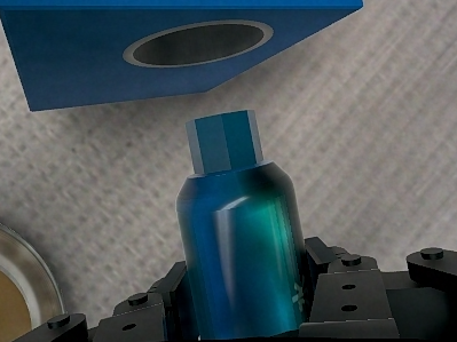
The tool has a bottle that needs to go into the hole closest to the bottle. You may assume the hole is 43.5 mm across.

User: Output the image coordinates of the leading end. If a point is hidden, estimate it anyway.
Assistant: (219, 116)
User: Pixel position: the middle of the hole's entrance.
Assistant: (199, 47)
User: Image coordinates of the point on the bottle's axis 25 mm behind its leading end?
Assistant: (233, 189)
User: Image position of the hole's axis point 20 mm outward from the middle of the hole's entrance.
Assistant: (210, 106)
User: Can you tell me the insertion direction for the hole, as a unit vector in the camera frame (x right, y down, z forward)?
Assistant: [-0.18, -0.98, 0.00]
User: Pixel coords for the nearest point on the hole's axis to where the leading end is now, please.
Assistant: (212, 117)
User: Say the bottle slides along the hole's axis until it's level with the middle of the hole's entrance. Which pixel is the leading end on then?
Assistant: (206, 46)
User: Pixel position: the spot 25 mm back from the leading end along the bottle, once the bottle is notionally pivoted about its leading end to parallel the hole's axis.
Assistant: (233, 190)
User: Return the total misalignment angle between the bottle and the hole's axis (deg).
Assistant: 1
